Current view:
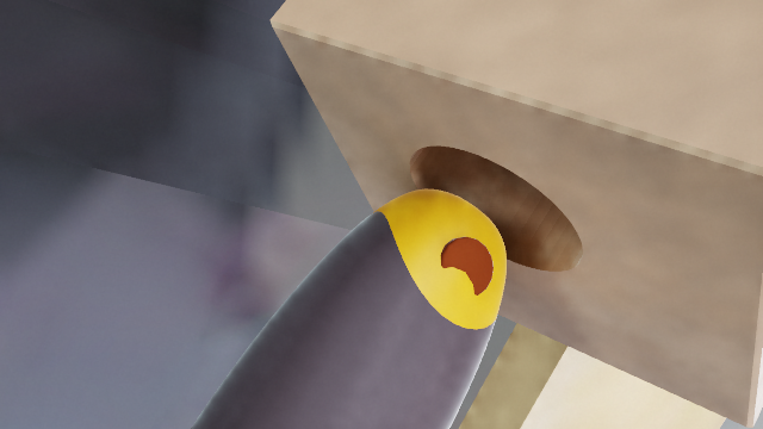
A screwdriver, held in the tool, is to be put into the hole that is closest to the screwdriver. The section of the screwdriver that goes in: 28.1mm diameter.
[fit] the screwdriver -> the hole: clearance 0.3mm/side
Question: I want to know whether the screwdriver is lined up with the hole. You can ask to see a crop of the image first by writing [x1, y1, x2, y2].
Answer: [270, 19, 680, 429]
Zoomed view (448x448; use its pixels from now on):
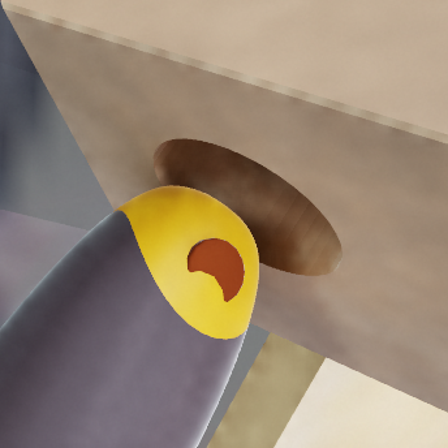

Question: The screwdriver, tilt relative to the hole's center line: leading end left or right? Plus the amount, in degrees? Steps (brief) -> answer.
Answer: Leading end at [213, 211]
30 mm back along its center line: [94, 391]
If it were straight, that would be at [95, 391]
The difference has a component of 0.3 px left
At about 7.78 px/mm, that's 0.3 / 7.78 = 0.0 mm
Its rear end leans asin(0.0 / 30) = 0° that way
Final answer: 0°

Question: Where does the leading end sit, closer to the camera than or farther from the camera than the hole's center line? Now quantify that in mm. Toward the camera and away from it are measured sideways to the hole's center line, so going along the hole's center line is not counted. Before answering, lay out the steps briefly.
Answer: Leading end at [213, 211], hole at [244, 210]
Gap along the axis ≈ 0.4 mm
Pushed straight in, it lands at [215, 209]
Its miss has a component of 14.9 px farther from the camera
Scale that way ≈ 2.87 px/mm
Offset = 14.9 / 2.87 = 5.2 mm
Final answer: Farther, 5.2 mm

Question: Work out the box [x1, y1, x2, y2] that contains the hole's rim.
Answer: [153, 139, 342, 275]

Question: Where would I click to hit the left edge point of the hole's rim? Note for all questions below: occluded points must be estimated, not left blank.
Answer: [153, 152]

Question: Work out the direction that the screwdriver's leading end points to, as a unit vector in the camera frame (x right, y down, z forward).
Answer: [0.54, -0.78, 0.32]

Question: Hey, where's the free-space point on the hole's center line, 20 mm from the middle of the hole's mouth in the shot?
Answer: [165, 332]

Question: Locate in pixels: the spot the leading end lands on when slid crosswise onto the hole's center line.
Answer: [242, 212]
